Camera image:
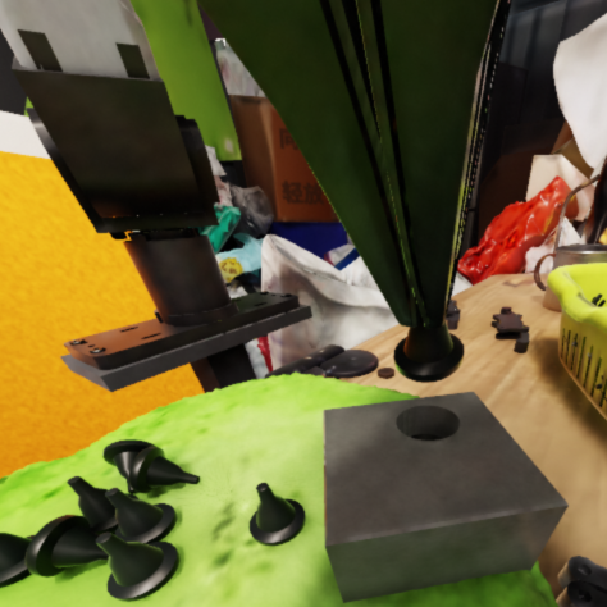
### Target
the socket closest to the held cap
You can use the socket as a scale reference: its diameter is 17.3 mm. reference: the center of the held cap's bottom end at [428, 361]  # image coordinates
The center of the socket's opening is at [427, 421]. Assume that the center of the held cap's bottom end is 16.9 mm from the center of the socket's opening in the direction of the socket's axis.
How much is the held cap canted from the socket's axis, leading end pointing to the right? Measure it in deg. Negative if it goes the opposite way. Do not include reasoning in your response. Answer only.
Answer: 4
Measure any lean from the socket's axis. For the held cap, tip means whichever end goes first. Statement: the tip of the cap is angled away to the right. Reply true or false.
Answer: true
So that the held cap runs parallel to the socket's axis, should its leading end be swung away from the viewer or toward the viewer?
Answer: toward
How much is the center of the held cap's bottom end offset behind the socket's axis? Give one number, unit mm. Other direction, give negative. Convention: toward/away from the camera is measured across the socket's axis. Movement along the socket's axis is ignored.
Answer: -0.6
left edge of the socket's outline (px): [396, 420]
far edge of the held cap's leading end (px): [429, 339]
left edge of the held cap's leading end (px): [395, 362]
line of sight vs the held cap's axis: 51°
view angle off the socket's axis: 57°
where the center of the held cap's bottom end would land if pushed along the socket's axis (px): [425, 422]
